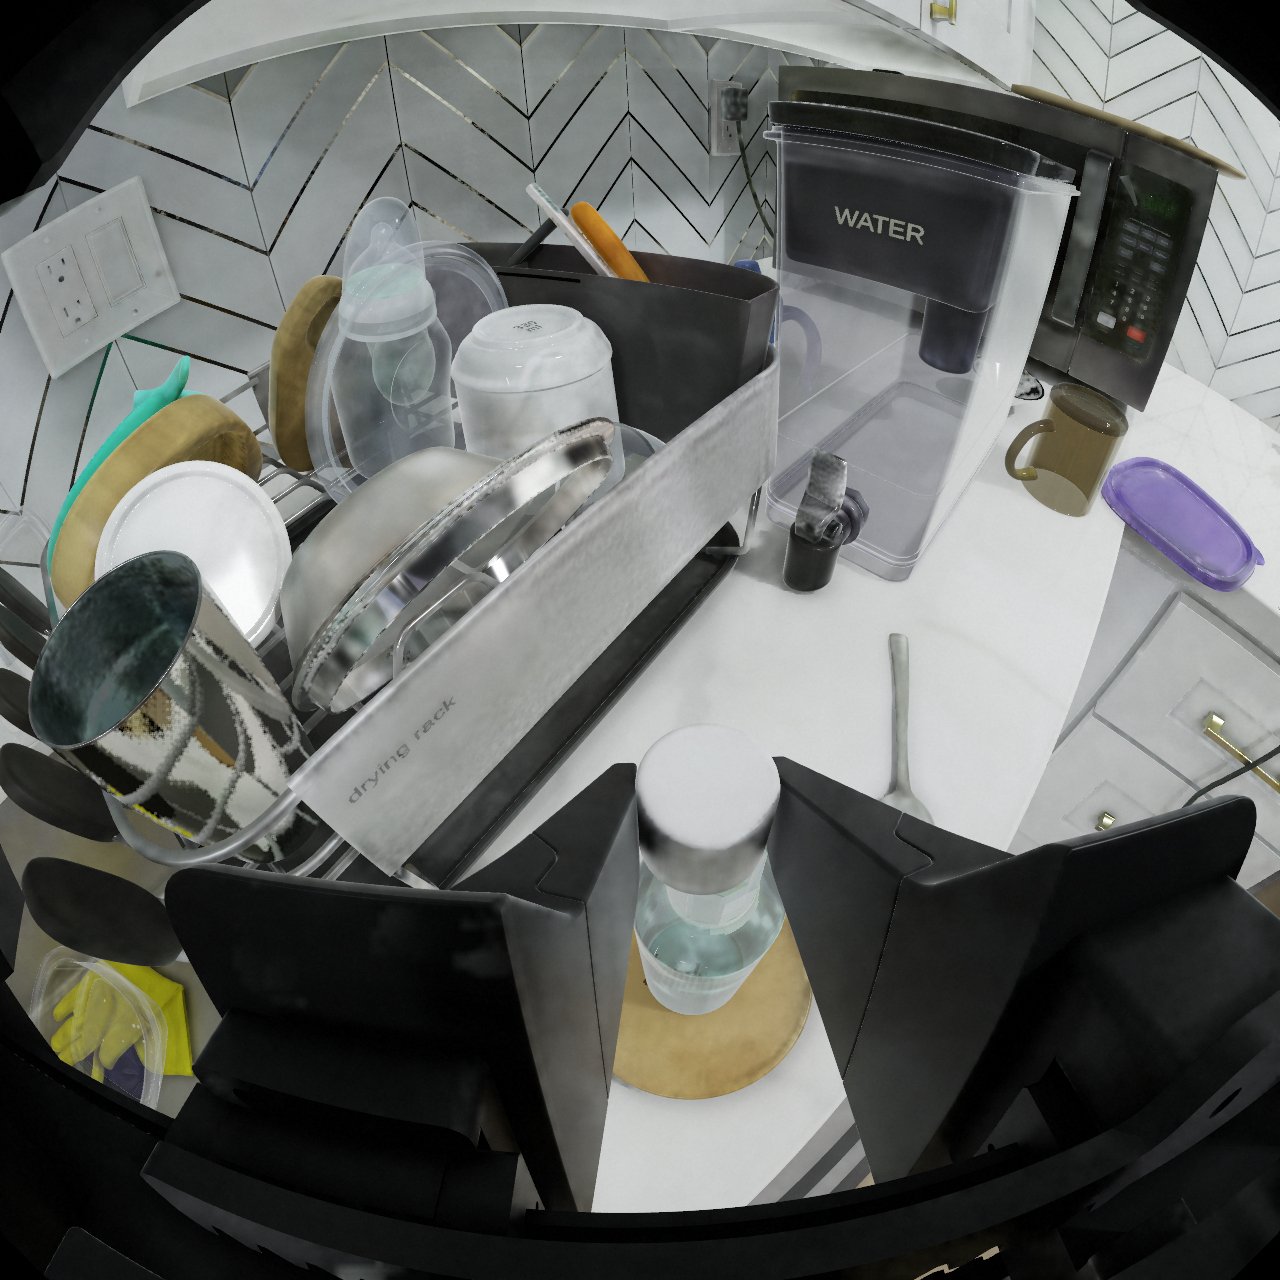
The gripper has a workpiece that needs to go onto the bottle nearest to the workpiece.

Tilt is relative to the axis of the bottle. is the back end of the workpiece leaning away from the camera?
yes
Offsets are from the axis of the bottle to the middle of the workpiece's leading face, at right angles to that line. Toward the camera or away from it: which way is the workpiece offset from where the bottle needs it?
Away
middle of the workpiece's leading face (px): [702, 837]
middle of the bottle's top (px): [719, 858]
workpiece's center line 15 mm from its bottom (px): [706, 798]
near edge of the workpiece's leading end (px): [690, 895]
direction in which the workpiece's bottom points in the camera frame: [0.04, 0.69, 0.73]
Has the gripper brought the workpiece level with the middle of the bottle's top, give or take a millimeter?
no
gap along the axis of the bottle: 3 mm
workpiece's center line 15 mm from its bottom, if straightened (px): [706, 803]
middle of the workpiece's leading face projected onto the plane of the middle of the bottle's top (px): [701, 843]
